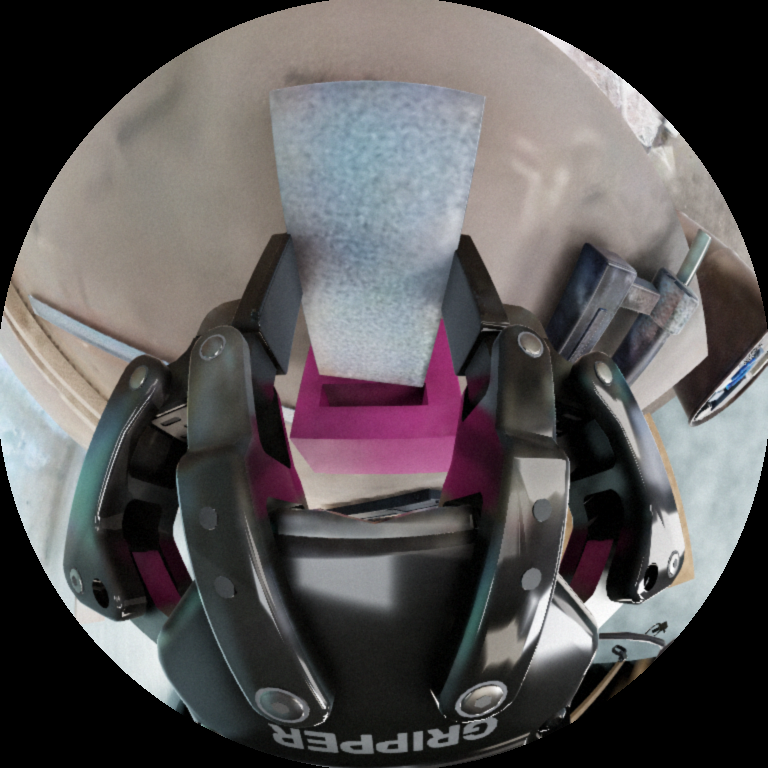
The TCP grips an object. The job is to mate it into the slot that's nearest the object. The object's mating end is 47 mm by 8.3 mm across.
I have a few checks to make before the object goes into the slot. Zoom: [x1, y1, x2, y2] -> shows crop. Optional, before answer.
[170, 110, 580, 520]
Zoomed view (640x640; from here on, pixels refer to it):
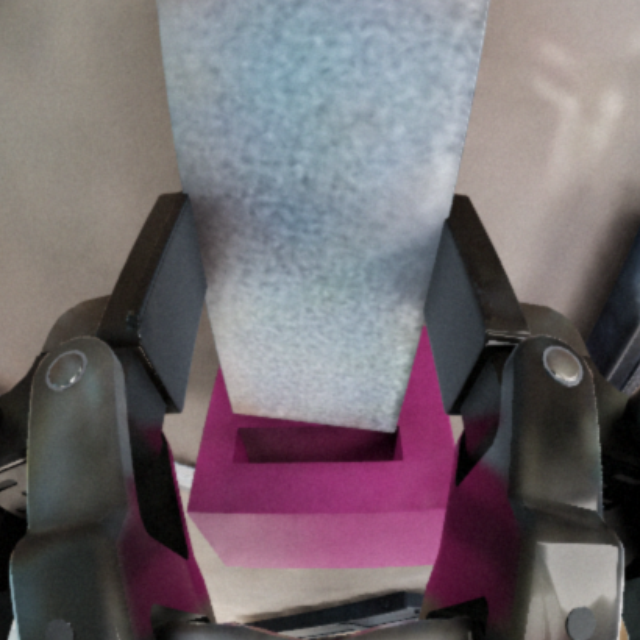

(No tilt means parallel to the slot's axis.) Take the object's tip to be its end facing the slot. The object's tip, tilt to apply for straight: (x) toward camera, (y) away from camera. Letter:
x

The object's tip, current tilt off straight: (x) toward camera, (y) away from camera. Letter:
y

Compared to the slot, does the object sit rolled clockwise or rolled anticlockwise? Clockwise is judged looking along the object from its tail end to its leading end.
Clockwise

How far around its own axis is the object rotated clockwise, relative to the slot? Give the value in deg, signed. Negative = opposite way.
7

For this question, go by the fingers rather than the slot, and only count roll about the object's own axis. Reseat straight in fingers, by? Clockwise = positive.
-9°

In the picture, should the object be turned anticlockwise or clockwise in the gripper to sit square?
anticlockwise
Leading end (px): [314, 412]
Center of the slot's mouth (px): [317, 443]
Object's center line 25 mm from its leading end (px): [314, 350]
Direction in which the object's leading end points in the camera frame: [-0.04, 0.56, 0.82]

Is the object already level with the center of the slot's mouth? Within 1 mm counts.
No
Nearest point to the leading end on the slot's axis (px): [314, 416]
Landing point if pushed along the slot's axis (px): [316, 439]
